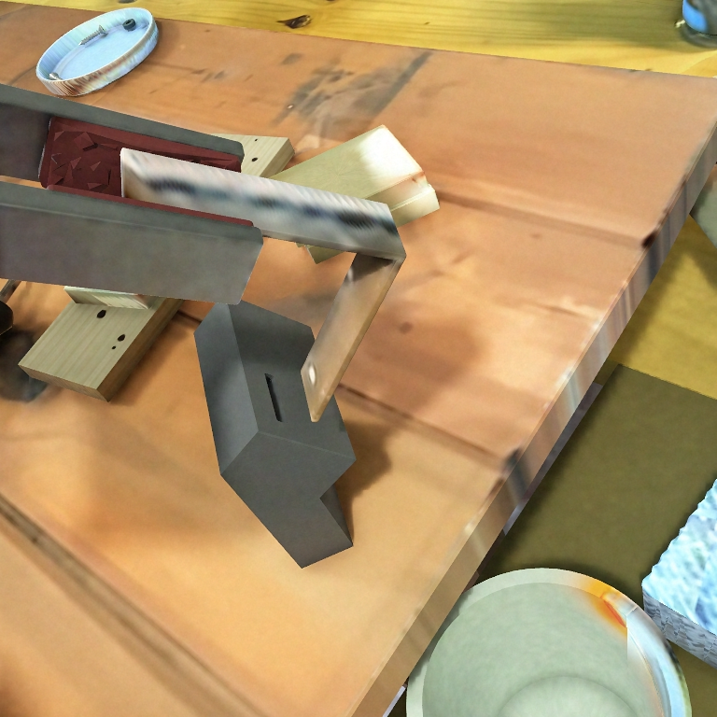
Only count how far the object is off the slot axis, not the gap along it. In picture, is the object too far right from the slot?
Yes
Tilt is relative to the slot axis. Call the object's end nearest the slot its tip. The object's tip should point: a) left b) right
a
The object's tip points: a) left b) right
b
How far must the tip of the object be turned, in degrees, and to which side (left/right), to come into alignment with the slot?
8.6 degrees, left
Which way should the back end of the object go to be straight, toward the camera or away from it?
Away from the camera, by 14.7°.
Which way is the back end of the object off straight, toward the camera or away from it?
Toward the camera, by 14.7°.
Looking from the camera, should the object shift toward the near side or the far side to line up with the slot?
Far side
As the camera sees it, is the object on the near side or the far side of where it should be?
the near side
